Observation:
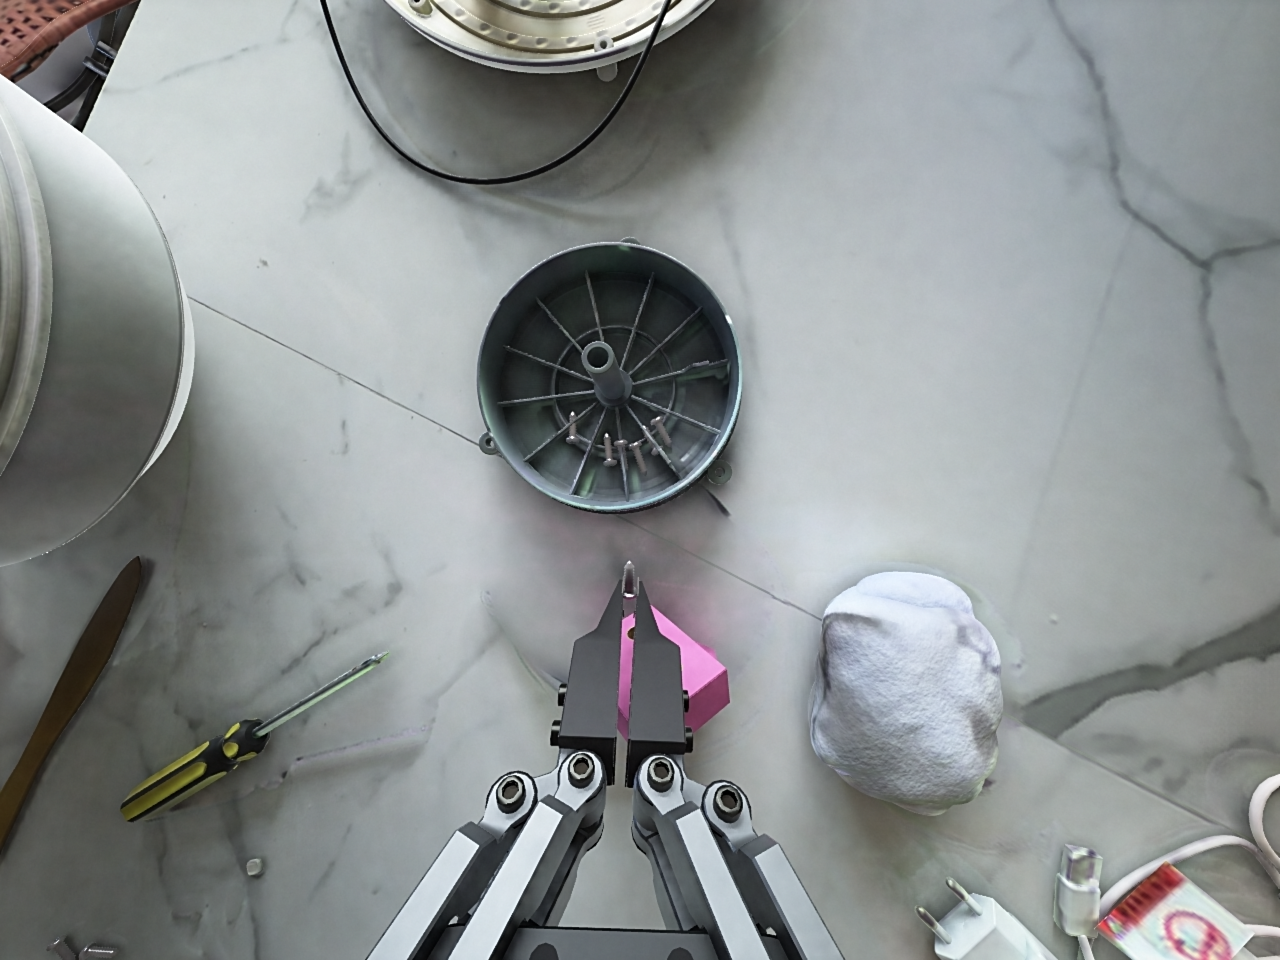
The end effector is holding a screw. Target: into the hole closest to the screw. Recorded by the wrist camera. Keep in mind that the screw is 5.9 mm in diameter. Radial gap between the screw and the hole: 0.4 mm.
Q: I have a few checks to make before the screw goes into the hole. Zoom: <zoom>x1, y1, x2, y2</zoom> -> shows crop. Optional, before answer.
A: <zoom>540, 520, 710, 690</zoom>
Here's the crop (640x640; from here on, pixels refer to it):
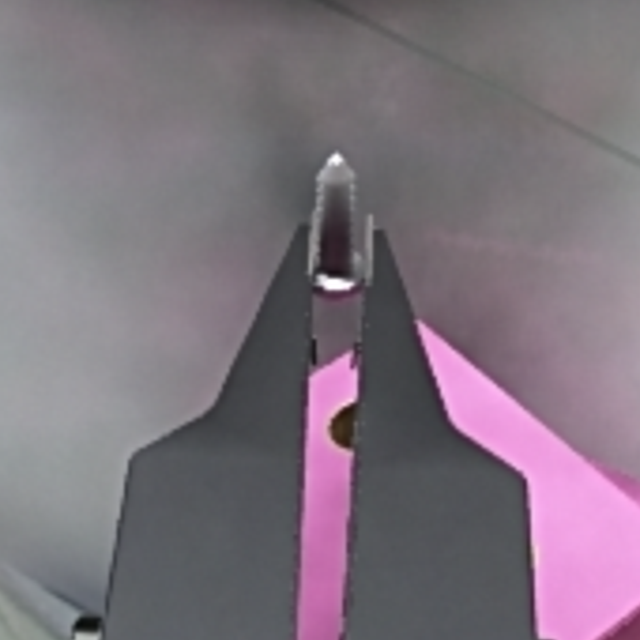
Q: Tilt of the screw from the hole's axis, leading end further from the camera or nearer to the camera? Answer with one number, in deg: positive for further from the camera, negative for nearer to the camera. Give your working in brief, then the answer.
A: Leading end at (336, 286)
10 mm back along its center line: (336, 202)
If it were straight, that would be at (319, 201)
The difference has a component of 3.4 px nearer to the camera
At about 6.5 px/mm, that's 3.4 / 6.5 = 0.5 mm
Its tail end leans asin(0.5 / 10) = 3° that way, so its leading end points further from the camera
Final answer: +3
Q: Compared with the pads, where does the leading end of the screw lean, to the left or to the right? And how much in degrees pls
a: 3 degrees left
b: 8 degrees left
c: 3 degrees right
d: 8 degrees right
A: c
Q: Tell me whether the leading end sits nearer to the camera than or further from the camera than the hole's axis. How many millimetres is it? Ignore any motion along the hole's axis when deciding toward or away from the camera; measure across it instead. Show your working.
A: Leading end at (336, 286), hole at (361, 425)
Gap along the axis ≈ 20.8 mm
Pushed straight in, it lands at (369, 449)
Its miss has a component of 25.5 px nearer to the camera
Scale that way ≈ 7.27 px/mm
Offset = 25.5 / 7.27 = 3.5 mm
Final answer: nearer, 3.5 mm
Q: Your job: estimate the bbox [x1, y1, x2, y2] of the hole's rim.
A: [329, 400, 394, 450]
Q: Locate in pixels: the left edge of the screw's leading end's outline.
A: (304, 290)
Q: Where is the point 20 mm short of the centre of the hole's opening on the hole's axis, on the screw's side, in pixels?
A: (330, 270)
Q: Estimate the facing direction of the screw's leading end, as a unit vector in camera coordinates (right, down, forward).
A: [-0.01, 0.90, 0.44]
